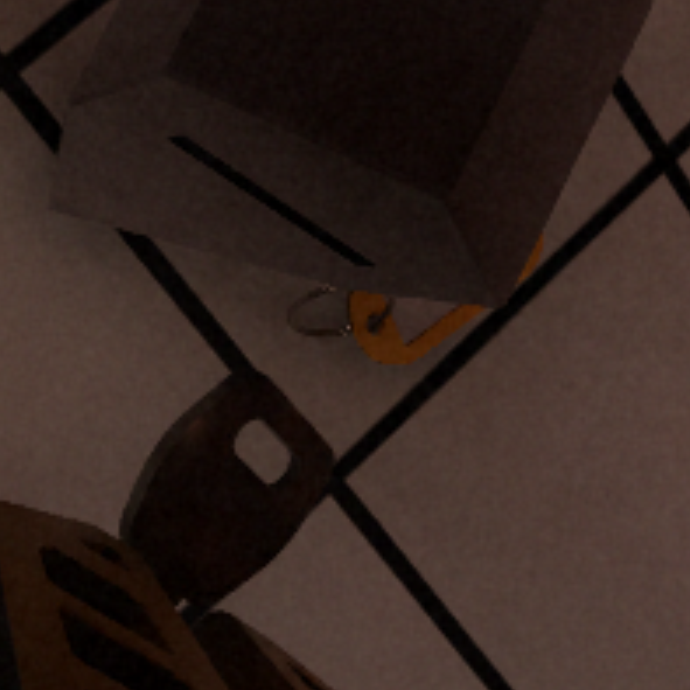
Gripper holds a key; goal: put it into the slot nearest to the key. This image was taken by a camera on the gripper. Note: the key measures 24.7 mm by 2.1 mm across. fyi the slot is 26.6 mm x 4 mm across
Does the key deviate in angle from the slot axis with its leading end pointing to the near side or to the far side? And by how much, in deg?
Far side, 3°

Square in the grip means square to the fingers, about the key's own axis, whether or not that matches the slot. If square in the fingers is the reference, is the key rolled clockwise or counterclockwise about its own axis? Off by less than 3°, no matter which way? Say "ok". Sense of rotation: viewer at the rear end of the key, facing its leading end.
Clockwise

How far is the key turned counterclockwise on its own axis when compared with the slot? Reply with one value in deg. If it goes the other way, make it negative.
-17

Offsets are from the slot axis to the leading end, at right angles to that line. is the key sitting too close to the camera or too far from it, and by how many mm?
too far from the camera, 7.0 mm

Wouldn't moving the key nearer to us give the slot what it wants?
Yes
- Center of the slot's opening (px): [275, 204]
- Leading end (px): [297, 410]
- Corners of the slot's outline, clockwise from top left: [165, 138], [183, 134], [379, 267], [355, 265]
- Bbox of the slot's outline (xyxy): [165, 134, 379, 267]
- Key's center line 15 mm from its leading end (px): [208, 519]
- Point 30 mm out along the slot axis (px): [142, 466]
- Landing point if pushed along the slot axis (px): [369, 267]
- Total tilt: 13°
